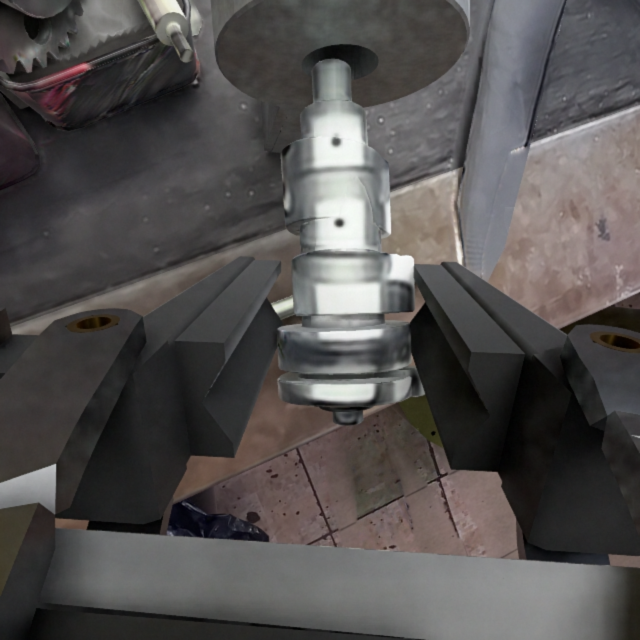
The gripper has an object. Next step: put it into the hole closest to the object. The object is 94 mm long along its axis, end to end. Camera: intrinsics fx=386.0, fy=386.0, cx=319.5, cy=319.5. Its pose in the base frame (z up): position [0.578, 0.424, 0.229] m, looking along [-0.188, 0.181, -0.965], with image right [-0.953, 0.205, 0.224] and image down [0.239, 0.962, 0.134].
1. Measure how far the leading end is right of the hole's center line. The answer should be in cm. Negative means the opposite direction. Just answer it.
-0.23
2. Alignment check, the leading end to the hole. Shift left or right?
right
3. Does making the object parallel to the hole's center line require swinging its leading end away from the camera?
no
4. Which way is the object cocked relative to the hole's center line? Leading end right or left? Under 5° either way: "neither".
neither
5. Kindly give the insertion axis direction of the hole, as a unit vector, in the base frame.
[-0.16, -0.99, 0.00]
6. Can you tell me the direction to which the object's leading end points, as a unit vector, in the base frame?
[-0.18, -0.98, -0.07]
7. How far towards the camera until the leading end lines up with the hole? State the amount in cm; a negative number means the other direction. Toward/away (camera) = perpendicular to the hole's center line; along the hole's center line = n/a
0.07
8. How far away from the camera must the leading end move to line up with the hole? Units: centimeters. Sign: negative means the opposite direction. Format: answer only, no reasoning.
-0.07
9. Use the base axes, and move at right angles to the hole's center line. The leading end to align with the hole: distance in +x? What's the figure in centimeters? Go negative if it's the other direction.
-0.20
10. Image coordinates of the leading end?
(331, 69)
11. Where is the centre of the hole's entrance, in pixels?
(340, 65)
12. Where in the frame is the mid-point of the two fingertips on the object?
(344, 299)
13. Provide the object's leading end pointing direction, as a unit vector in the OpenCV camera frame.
[-0.04, -1.00, -0.07]
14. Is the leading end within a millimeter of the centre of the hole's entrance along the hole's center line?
yes
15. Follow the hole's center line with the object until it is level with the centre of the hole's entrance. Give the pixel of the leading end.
(331, 67)
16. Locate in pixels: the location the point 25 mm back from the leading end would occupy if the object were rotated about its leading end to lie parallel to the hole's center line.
(335, 170)
